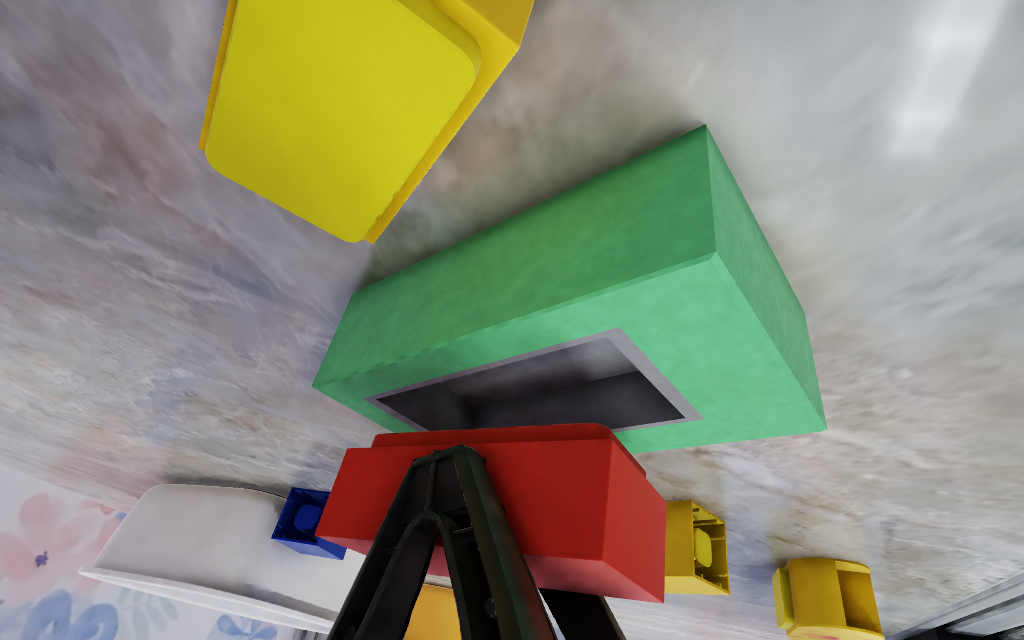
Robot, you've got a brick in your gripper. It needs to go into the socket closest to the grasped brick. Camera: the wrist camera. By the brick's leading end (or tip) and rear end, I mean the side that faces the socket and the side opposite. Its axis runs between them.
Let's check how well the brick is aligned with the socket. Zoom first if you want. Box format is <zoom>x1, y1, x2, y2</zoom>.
<zoom>250, 130, 760, 640</zoom>
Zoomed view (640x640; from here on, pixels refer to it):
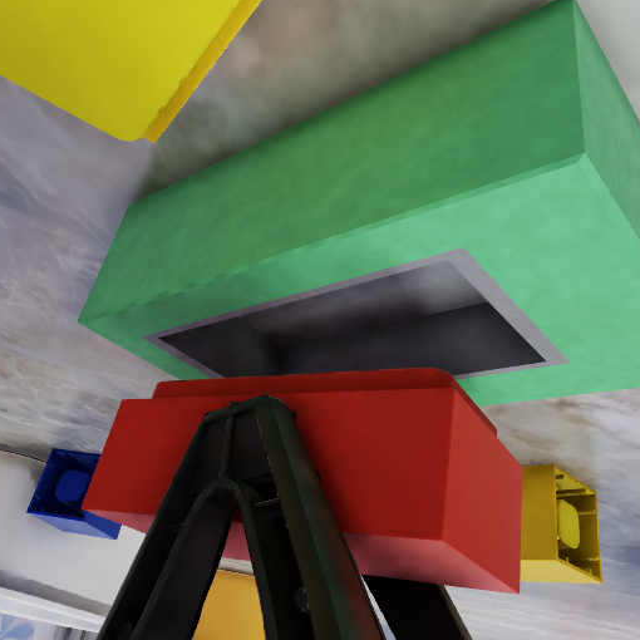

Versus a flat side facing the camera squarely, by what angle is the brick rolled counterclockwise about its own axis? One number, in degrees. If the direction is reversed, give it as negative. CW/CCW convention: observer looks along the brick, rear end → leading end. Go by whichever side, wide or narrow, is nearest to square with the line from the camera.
34

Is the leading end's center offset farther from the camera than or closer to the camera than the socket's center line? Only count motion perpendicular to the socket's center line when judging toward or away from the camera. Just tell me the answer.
farther

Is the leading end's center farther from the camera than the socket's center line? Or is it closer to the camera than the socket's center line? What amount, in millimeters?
farther, 4.2 mm

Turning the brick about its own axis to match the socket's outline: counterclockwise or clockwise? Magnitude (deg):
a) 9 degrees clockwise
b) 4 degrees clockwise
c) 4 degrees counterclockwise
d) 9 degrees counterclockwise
d

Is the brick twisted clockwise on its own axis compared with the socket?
yes

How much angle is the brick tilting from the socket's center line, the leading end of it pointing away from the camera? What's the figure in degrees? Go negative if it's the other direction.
-1

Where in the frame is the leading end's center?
[317, 405]

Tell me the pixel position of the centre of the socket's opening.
[336, 348]

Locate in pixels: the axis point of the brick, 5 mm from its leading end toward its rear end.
[312, 433]

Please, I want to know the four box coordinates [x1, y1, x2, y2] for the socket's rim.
[157, 259, 546, 403]

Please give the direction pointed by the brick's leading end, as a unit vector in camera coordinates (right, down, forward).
[0.18, -0.81, 0.56]

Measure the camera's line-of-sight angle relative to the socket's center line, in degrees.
64 degrees

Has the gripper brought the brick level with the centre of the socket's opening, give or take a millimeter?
no

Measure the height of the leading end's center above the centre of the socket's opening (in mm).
9.7 mm

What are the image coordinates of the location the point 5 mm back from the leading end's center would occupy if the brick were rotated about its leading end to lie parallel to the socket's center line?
[312, 433]

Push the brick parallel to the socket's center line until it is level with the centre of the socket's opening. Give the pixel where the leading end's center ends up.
[326, 356]
